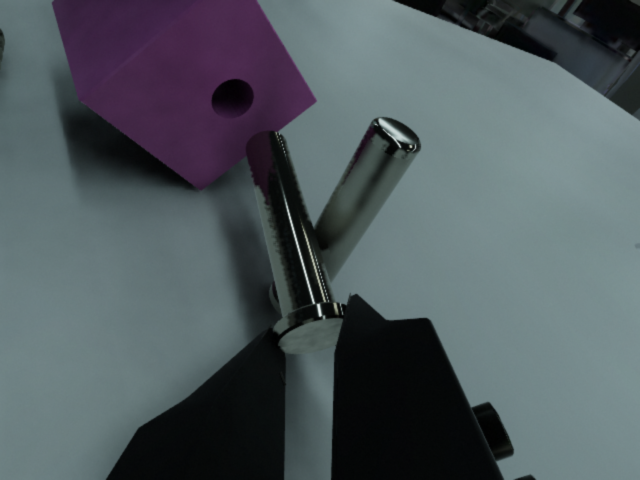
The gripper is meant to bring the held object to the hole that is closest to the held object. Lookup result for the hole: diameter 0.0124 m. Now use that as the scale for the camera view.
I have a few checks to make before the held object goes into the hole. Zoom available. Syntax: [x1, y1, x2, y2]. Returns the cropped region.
[170, 10, 440, 280]
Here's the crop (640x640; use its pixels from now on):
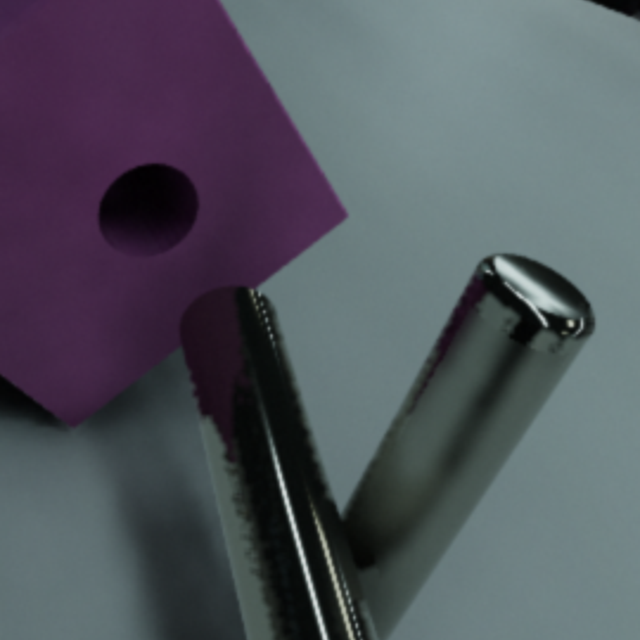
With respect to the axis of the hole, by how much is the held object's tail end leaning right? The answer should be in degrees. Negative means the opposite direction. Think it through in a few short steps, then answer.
Leading end at [227, 320]
30 mm back along its center line: [279, 517]
If it were straight, that would be at [340, 498]
The difference has a component of 61.0 px left
At about 9.81 px/mm, that's 61.0 / 9.81 = 6.2 mm
Its tail end leans asin(6.2 / 30) = 12° that way, so its leading end points right
Final answer: -12
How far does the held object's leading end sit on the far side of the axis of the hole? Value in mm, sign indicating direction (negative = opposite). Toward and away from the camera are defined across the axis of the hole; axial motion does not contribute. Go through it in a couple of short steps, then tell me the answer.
Leading end at [227, 320], hole at [149, 212]
Gap along the axis ≈ 14.0 mm
Pushed straight in, it lands at [184, 252]
Its miss has a component of 52.5 px away from the camera
Scale that way ≈ 6.81 px/mm
Offset = 52.5 / 6.81 = 7.7 mm
Final answer: 7.7
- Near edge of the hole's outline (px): [124, 172]
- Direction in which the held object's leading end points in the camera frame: [-0.25, -0.79, 0.56]
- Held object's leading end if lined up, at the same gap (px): [192, 281]
